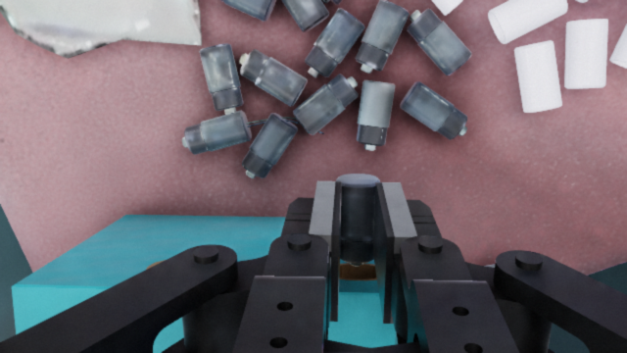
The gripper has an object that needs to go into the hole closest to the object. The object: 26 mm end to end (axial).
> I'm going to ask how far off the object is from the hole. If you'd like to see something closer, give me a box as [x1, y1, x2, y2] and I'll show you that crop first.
[290, 180, 440, 330]
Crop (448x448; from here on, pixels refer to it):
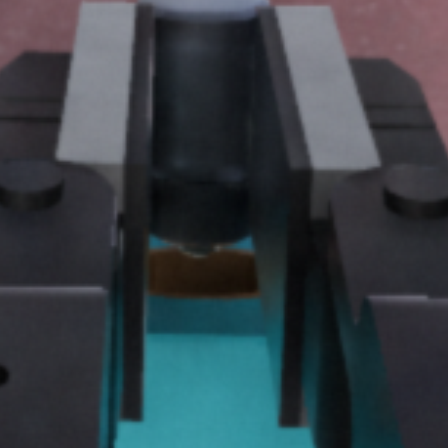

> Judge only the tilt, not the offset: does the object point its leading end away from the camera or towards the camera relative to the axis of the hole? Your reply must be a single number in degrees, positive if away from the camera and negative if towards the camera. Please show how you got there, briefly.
If it were straight, the object would be seen about 71° from end-on
It's seen about 62° from end-on
Its rear end leans 71 - 62 = 9° towards the camera, so its leading end points away from the camera
So: 9

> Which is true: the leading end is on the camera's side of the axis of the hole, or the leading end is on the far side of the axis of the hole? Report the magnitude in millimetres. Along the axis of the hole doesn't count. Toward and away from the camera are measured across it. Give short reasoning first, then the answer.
Leading end at (198, 248), hole at (202, 271)
Gap along the axis ≈ 2.5 mm
Pushed straight in, it lands at (198, 272)
Its miss has a component of 1.2 px towards the camera
Scale that way ≈ 3.43 px/mm
Offset = 1.2 / 3.43 = 0.3 mm
So: camera's side, 0.3 mm

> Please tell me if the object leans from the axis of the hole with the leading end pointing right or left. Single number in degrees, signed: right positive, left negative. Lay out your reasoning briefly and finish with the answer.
Leading end at (198, 248)
20 mm back along its center line: (202, 59)
If it were straight, that would be at (201, 50)
The difference has a component of 0.6 px right
At about 10.5 px/mm, that's 0.6 / 10.5 = 0.1 mm
Its rear end leans asin(0.1 / 20) = 0° that way
So: 0
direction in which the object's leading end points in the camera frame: [0.01, 0.94, 0.33]
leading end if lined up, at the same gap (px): (202, 247)
